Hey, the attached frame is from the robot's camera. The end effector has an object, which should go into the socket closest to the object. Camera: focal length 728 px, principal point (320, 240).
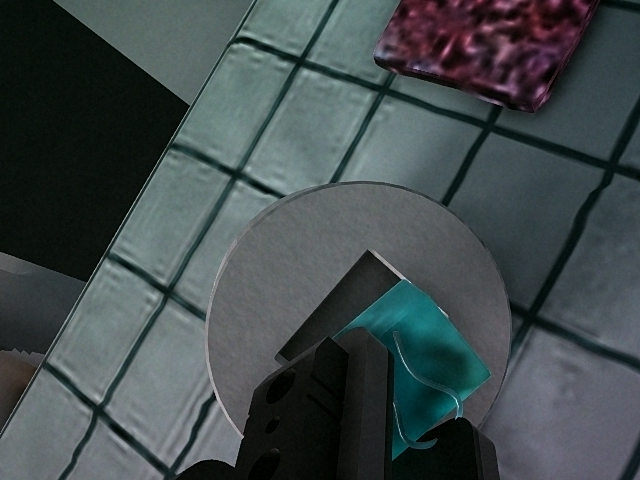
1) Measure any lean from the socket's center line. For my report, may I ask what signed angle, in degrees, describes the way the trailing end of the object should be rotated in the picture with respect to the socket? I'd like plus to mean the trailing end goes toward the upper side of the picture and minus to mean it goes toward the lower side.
+7°
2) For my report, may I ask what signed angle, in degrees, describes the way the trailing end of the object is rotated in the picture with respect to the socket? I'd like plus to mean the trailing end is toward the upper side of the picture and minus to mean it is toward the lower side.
-7°
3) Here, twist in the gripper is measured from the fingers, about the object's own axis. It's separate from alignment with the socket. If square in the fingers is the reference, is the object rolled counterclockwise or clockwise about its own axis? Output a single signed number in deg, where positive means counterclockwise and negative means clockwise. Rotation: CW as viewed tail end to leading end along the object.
-9
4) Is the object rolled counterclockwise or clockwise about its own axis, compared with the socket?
clockwise
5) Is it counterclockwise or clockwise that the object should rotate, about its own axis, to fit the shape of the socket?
counterclockwise
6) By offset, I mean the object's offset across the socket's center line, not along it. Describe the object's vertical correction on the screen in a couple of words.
Move it up
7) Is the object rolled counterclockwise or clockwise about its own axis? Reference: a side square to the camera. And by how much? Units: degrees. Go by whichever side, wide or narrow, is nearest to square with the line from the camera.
3 degrees clockwise
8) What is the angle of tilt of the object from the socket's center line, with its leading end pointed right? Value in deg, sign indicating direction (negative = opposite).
-7
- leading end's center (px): (376, 354)
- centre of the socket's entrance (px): (362, 337)
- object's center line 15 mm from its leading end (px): (400, 382)
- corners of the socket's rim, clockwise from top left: (369, 246), (449, 316), (355, 427), (272, 358)
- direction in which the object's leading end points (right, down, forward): [-0.23, -0.19, 0.95]
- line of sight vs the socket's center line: 15 degrees
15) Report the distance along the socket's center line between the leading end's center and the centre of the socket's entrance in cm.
Can't tell exactly from nearly end-on: probably 0.00 to 1.40 cm. A look from the side would help.
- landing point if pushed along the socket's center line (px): (368, 345)
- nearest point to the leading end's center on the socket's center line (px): (370, 346)
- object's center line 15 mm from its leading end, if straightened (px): (391, 372)
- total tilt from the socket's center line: 10 degrees
